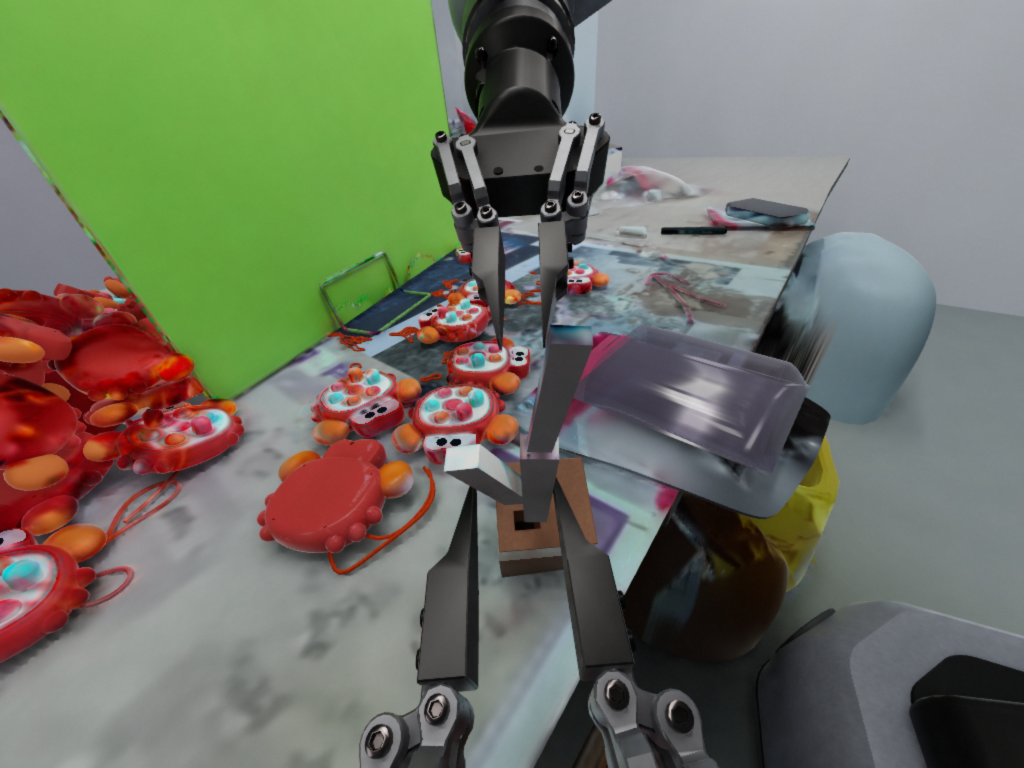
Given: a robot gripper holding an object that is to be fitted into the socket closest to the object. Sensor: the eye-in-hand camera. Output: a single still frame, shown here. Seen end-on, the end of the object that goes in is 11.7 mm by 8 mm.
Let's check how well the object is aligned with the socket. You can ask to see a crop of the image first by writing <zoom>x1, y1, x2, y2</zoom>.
<zoom>480, 480, 580, 580</zoom>
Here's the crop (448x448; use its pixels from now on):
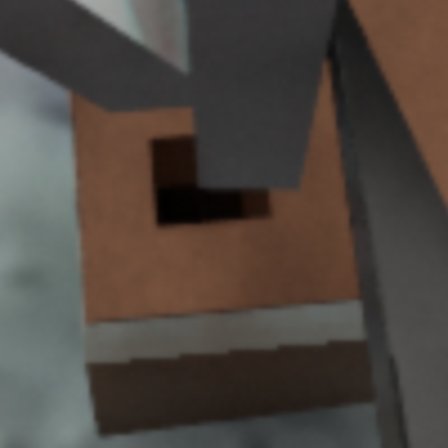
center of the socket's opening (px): (210, 177)
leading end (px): (248, 151)
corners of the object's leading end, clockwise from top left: (198, 113), (297, 115), (299, 190), (198, 188)
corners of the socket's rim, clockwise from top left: (149, 138), (262, 129), (272, 217), (156, 227)
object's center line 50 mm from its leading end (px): (266, 28)
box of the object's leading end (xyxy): [198, 113, 299, 190]
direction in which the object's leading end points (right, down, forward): [0.02, 0.51, 0.86]
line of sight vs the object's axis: 12°
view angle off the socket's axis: 11°
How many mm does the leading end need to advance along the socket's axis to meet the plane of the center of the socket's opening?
Unclear from nearly end-on: roughly 10 to 33 mm. A side view would help.
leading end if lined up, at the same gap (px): (221, 145)
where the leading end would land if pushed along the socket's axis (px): (235, 182)
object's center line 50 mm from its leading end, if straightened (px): (299, 32)
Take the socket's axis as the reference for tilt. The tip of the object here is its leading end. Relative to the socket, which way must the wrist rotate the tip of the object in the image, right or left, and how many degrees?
Left, 3 degrees
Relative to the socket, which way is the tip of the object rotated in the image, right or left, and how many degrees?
Right, 3 degrees
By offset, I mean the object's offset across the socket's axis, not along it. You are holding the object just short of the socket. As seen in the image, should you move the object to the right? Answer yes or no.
No
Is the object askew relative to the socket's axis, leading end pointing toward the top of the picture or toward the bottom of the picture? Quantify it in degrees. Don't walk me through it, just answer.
0°
